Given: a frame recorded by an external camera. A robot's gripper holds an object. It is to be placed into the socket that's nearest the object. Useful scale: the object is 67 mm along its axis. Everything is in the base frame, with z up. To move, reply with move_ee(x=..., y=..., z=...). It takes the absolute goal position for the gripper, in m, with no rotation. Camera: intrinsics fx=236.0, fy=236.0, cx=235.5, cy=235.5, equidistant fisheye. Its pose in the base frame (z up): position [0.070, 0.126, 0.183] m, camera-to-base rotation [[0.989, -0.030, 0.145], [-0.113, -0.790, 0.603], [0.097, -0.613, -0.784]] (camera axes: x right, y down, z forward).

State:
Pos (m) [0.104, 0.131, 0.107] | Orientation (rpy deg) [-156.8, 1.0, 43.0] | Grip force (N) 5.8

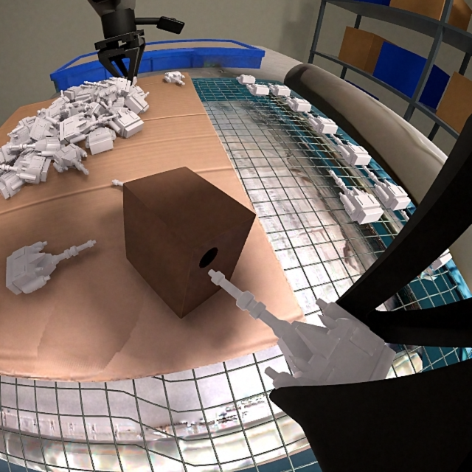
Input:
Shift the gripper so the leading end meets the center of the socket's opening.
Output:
move_ee(x=0.104, y=0.139, z=0.103)
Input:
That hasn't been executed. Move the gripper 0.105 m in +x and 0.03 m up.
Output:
move_ee(x=0.209, y=0.131, z=0.137)
